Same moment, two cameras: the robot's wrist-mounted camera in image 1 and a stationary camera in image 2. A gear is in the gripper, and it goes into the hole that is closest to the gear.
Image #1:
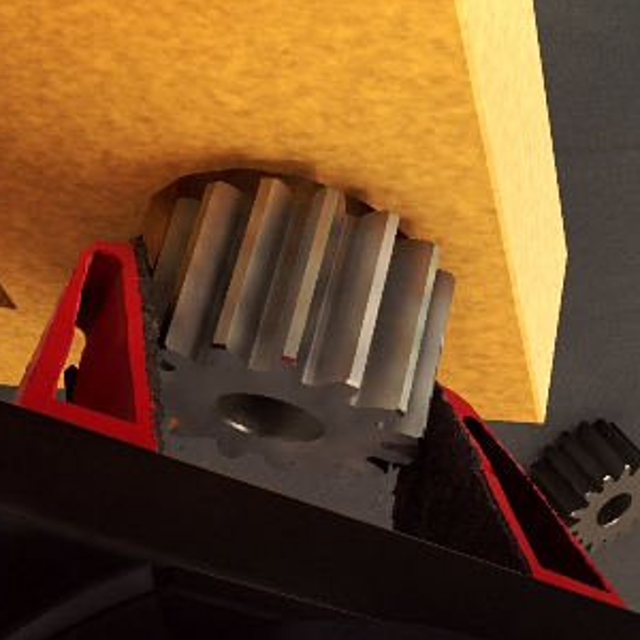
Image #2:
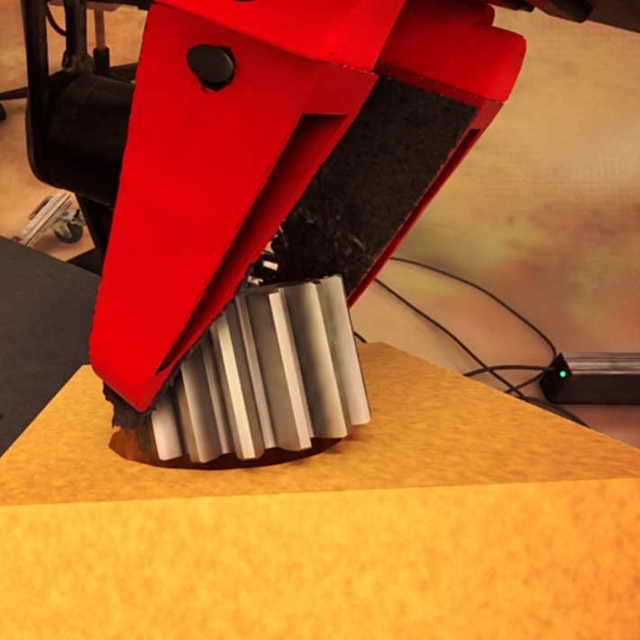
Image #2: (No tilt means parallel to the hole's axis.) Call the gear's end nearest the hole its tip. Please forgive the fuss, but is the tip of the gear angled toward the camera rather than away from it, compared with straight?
Yes
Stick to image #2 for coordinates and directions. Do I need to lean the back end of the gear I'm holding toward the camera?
Yes.
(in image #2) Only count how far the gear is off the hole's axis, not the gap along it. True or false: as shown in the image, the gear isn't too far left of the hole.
True
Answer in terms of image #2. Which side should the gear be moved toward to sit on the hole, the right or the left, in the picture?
left
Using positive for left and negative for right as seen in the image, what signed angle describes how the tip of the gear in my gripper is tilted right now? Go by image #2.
-6°
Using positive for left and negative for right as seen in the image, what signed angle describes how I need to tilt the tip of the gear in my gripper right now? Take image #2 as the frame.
6°
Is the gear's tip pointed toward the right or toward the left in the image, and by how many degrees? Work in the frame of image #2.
Toward the right, 6°
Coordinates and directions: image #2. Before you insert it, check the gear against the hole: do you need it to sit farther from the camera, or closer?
Farther
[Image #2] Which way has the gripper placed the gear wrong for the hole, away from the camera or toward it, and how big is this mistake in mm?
Toward the camera, 5.9 mm.
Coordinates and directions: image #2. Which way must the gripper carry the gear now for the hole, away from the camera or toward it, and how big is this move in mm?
Away from the camera, 5.9 mm.
